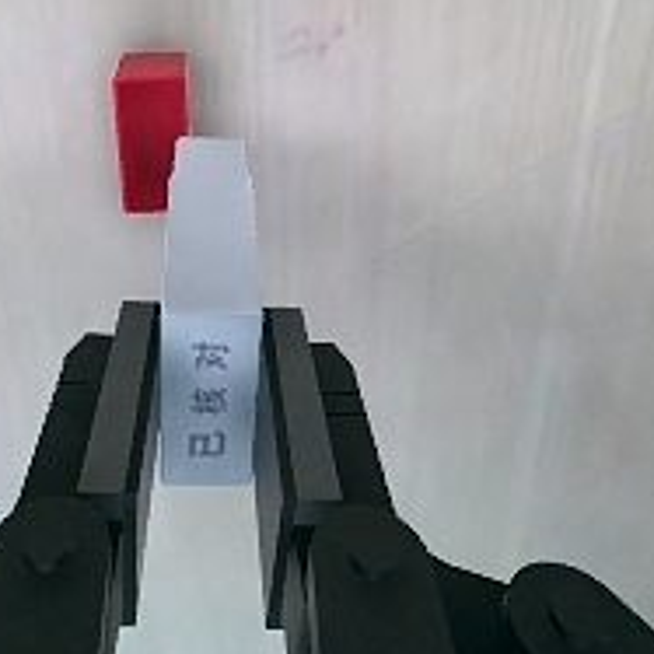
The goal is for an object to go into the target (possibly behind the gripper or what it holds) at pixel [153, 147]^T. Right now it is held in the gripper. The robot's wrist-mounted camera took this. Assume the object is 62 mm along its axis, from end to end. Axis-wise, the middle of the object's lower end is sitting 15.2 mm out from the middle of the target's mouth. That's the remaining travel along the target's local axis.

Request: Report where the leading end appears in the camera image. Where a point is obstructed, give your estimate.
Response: [208, 206]
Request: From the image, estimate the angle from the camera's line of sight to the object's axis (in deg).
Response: 29
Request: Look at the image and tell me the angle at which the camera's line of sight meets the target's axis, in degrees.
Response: 24
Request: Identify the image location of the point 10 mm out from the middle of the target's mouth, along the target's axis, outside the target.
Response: [150, 164]
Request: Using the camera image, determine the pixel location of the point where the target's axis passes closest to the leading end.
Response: [149, 174]
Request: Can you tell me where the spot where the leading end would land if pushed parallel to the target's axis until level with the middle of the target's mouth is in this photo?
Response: [207, 177]
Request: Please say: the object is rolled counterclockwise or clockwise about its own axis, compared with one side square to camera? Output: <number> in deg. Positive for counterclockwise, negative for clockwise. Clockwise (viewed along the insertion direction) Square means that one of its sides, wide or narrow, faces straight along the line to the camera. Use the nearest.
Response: -2
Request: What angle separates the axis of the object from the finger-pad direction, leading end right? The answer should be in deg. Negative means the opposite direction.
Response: -1
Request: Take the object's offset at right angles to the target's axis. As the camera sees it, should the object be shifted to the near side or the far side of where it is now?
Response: the near side
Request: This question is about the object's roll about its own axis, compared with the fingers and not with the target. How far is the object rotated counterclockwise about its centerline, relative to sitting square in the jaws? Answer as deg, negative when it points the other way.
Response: 2
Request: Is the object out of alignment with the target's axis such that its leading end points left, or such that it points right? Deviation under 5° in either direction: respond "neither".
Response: neither
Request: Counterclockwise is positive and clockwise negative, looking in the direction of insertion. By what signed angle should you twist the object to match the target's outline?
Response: +3°
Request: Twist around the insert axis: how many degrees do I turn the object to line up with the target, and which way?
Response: 3°, counterclockwise
